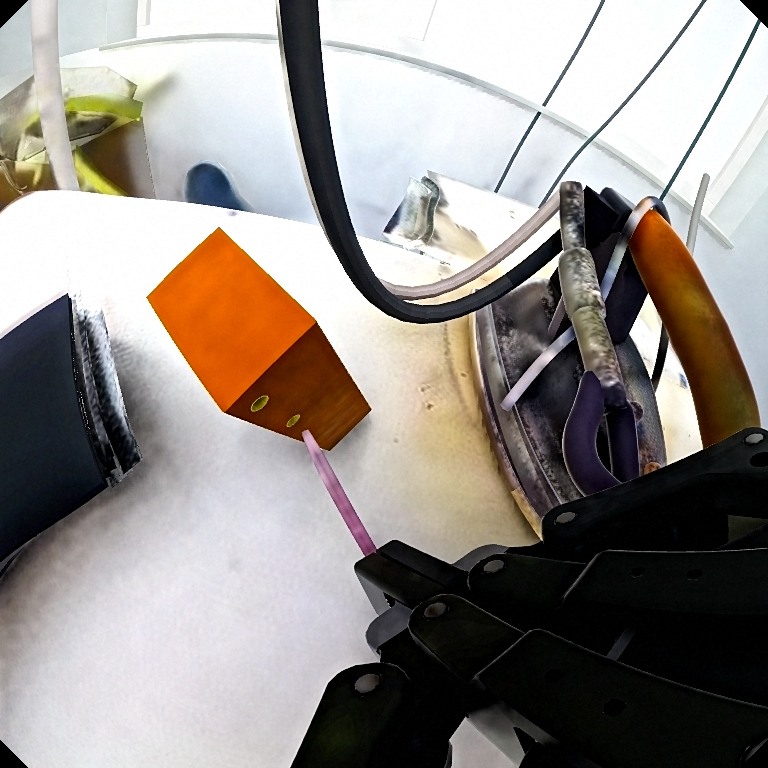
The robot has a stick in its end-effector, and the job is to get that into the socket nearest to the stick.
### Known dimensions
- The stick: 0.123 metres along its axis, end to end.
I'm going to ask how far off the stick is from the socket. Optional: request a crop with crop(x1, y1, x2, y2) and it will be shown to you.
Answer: crop(250, 390, 370, 510)
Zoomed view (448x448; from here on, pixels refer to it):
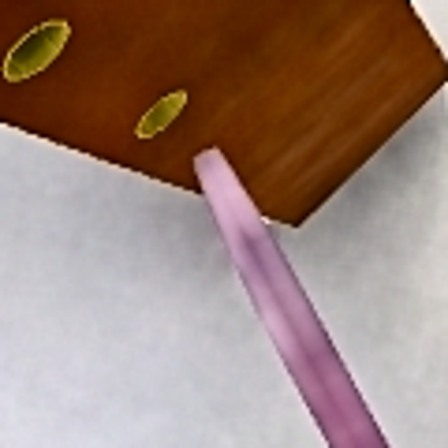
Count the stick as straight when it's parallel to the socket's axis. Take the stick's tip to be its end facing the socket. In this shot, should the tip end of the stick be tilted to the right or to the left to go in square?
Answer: It should be tilted to the left.
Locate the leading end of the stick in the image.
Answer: (204, 154)
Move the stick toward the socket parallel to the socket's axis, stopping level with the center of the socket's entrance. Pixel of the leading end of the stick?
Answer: (166, 112)
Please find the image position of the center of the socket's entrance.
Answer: (161, 114)
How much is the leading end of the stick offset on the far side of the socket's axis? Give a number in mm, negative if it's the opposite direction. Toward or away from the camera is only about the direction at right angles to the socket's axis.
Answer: 0
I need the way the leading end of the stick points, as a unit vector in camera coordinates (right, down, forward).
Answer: [-0.48, -0.85, 0.21]
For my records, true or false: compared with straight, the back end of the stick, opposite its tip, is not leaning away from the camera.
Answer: False
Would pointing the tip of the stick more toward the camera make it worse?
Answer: Yes
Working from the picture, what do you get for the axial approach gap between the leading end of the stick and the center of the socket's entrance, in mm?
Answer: 5 mm
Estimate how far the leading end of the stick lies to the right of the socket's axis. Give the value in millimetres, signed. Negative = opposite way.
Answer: 0
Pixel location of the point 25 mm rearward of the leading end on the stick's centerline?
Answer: (347, 425)
